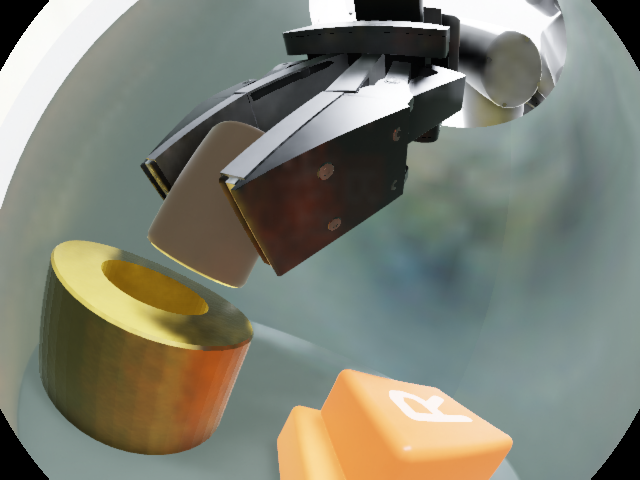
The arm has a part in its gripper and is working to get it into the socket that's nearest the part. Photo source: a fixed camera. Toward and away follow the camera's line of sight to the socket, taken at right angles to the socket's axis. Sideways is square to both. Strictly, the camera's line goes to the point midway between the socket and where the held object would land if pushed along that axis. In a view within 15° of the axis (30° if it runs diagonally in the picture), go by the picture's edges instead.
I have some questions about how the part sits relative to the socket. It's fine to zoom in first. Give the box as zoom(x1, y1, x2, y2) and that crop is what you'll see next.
zoom(20, 160, 290, 430)
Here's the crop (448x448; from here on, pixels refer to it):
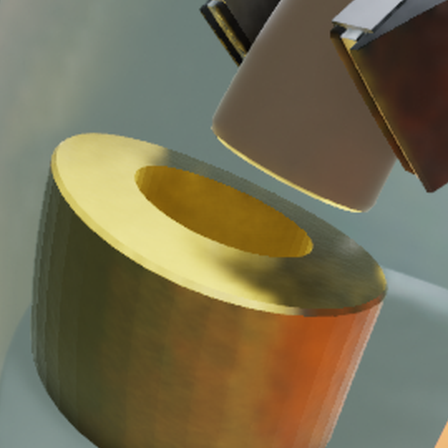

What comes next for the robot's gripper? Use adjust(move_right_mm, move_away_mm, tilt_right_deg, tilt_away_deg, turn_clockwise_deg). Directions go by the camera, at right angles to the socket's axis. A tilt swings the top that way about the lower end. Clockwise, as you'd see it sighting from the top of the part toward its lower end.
adjust(-7.2, -2.0, -4, -3, 0)

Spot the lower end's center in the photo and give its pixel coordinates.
[287, 174]

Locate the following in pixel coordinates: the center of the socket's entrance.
[224, 208]

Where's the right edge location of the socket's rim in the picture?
[312, 244]

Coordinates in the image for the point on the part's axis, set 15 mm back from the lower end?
[333, 86]

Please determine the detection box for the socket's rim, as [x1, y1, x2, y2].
[134, 165, 312, 257]

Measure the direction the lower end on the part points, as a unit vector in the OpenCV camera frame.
[-0.42, 0.88, -0.22]

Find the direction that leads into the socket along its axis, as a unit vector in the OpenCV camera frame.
[-0.39, 0.91, -0.15]

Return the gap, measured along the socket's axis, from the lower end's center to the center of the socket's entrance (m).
0.008 m

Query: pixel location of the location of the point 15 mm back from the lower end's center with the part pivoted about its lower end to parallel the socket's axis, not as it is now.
[327, 82]

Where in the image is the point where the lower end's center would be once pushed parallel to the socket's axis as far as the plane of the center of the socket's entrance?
[269, 223]
